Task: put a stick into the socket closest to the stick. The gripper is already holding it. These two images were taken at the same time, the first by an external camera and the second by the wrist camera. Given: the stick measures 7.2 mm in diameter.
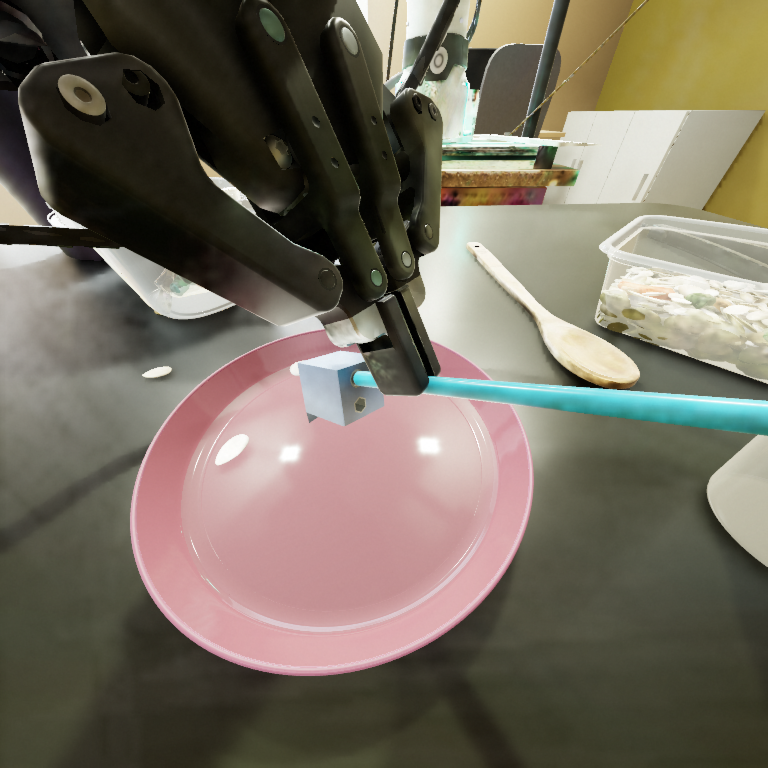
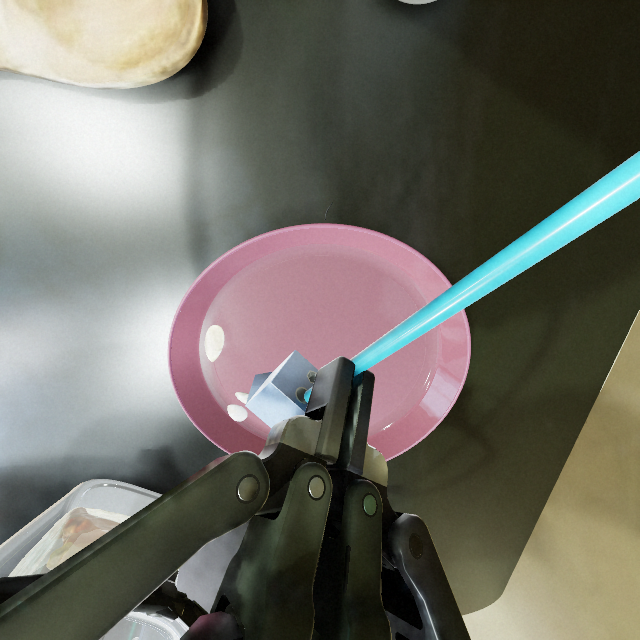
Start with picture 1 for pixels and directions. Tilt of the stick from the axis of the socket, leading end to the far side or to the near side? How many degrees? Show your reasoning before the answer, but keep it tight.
If it were straight, the stick would be seen about 44° from end-on
It's seen about 43° from end-on
Its tail end leans 44 - 43 = 1° to the near side, so its leading end points to the far side
Answer: far side, 1 degree

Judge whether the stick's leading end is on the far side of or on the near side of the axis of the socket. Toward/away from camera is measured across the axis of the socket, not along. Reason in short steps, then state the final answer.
Picture 1: leading end at (358, 378), socket at (357, 378)
Picture 2: leading end at (309, 397), socket at (302, 395)
Let g be the gap along the axis, d the offset away from picture 1's camera, and s the offset downward in picture 1
s ≈ -0.1 mm
In picture 1 it looks 0.4 mm out along the axis: 0.69 g + 0.72 d = 0.4
In picture 2 it looks 3.0 mm across the axis (down is positive): -1.0 d + 0.1 s = 3.0
Solving: g = 3.7 mm, d = -3.0 mm
Answer: near side

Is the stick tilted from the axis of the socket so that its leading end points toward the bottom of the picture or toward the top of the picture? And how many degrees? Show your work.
Leading end at (358, 378)
50 mm back along its center line: (450, 387)
If it were straight, that would be at (449, 397)
The difference has a component of 9.7 px toward the top of the picture
At about 2.68 px/mm, that's 9.7 / 2.68 = 3.6 mm
Its tail end leans asin(3.6 / 50) = 4° that way, so its leading end points toward the bottom of the picture
Answer: down, 4 degrees
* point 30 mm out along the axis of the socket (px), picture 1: (404, 388)
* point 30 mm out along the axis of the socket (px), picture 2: (336, 370)
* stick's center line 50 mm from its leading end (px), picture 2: (373, 354)
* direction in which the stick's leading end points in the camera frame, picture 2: [-0.53, 0.55, 0.65]
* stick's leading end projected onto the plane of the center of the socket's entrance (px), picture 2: (305, 400)
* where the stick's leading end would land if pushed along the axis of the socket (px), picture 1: (352, 377)
